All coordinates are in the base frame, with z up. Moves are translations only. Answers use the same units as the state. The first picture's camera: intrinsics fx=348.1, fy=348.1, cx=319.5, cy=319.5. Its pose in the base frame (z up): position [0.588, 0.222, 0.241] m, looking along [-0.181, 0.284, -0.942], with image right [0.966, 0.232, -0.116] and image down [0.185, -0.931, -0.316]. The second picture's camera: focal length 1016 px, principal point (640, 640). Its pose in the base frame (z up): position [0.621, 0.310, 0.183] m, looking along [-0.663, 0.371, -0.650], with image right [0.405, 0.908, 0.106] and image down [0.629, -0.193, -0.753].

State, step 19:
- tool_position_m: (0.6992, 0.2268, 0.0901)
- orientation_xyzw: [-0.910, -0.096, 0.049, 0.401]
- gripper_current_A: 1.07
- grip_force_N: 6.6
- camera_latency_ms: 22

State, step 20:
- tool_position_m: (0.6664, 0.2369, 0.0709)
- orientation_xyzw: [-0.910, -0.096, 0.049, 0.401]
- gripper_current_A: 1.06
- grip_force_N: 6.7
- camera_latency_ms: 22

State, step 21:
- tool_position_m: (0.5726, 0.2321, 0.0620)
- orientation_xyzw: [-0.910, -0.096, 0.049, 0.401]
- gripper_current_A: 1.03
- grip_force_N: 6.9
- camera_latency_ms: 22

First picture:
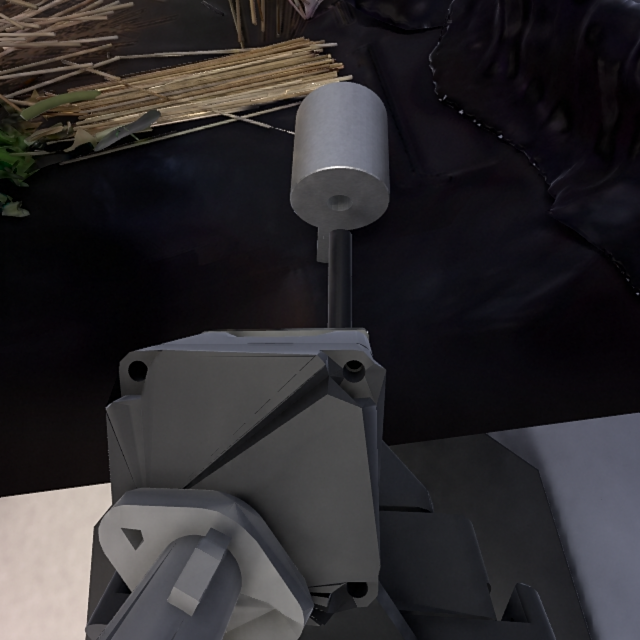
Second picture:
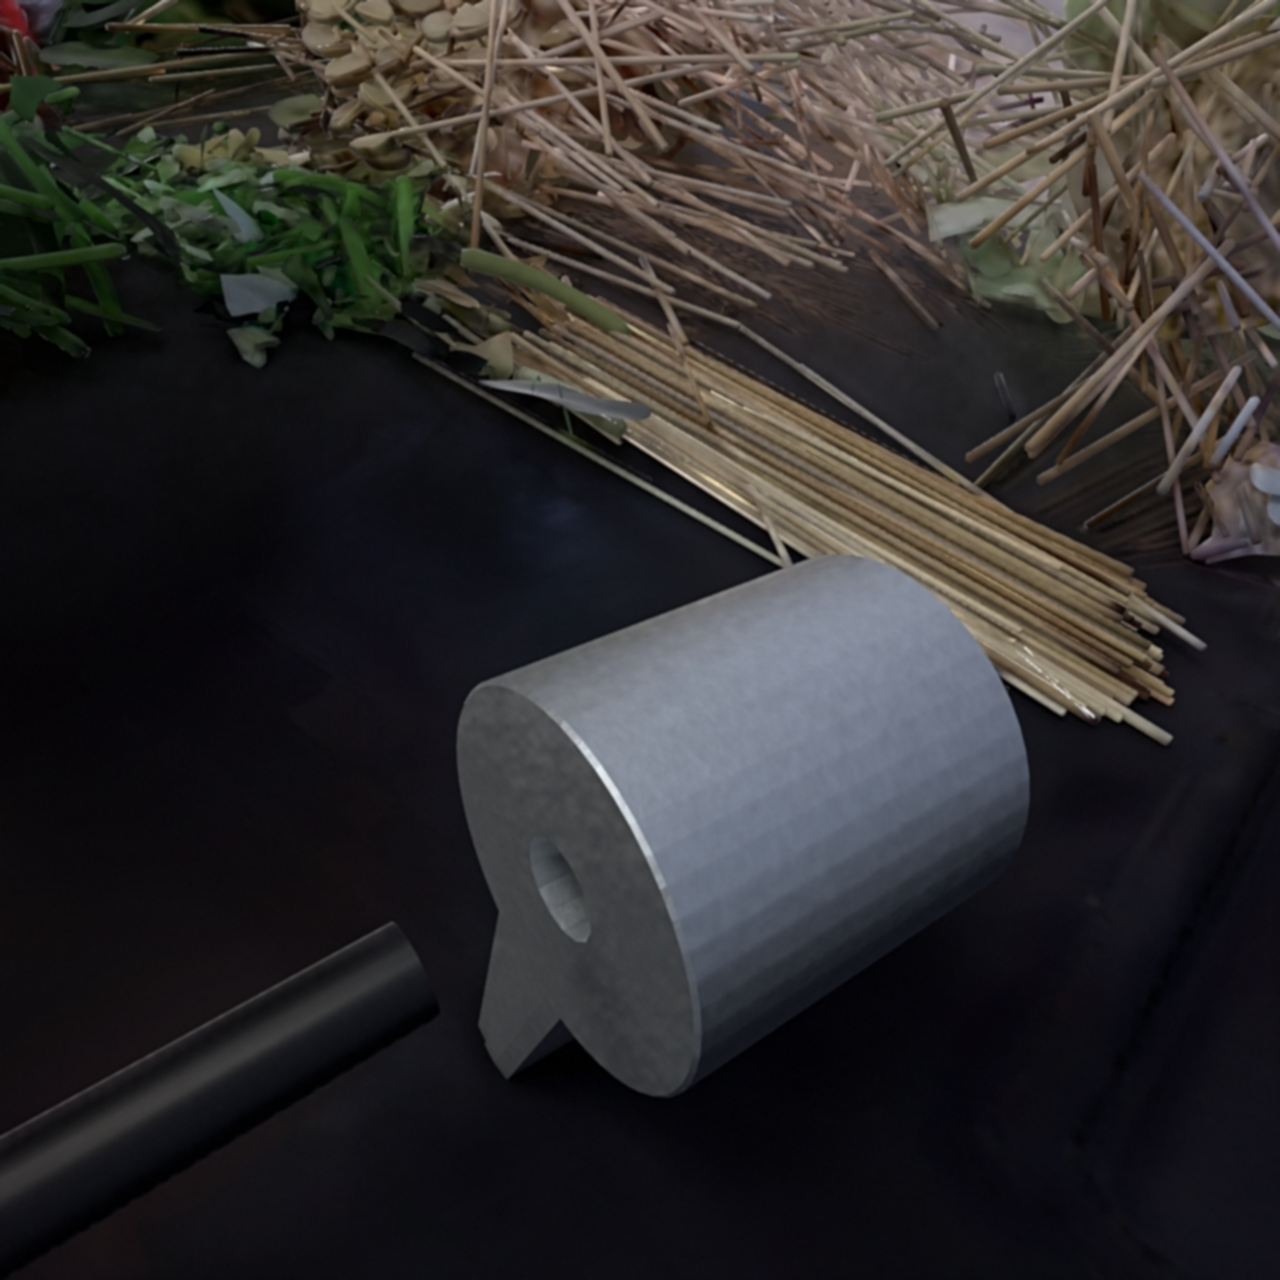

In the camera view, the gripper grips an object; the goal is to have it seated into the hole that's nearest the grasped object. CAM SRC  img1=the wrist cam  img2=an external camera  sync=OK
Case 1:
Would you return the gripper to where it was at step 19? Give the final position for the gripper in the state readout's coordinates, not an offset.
(0.6992, 0.2268, 0.0901)

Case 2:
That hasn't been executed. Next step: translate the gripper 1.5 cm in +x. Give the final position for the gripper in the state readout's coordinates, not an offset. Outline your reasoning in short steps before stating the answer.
Now at (0.5726, 0.2321, 0.0620)
Move by (0.0150, 0.0000, 0.0000)
x: 0.5726 + 0.0150 = 0.5876
y: 0.2321 + 0.0000 = 0.2321
z: 0.0620 + 0.0000 = 0.0620
=> (0.5876, 0.2321, 0.0620)
